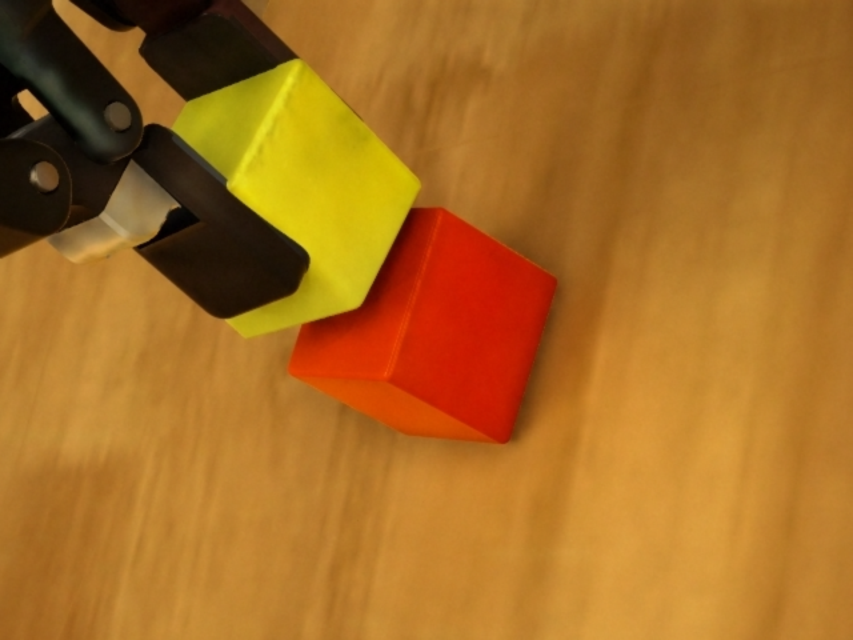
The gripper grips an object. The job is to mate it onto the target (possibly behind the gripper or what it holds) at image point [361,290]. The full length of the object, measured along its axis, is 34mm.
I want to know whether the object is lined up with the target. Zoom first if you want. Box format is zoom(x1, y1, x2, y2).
zoom(180, 0, 580, 400)
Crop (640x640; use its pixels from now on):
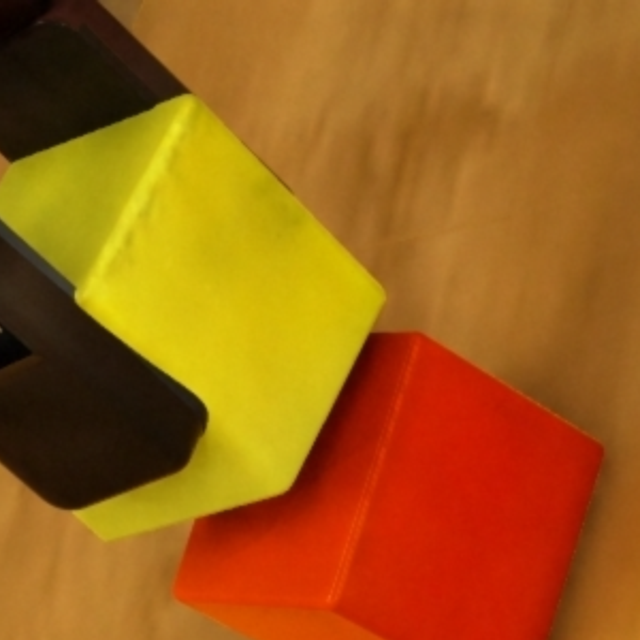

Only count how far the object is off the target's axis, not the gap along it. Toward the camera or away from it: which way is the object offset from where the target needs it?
Away

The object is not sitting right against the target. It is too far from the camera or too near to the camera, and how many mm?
Too far from the camera, by 3 mm.

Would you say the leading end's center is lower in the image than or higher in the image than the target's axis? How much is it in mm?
higher, 2 mm

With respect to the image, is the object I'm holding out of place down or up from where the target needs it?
up

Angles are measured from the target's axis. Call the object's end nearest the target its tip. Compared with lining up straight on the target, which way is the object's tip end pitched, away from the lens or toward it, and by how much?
Toward the lens, 5.9°
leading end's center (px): [246, 419]
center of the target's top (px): [290, 465]
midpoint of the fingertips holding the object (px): [186, 360]
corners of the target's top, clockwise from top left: [252, 331], [422, 328], [330, 610], [162, 597]
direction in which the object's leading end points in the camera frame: [0.60, 0.59, 0.54]
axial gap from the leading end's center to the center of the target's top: 6 mm
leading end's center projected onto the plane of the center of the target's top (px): [286, 441]
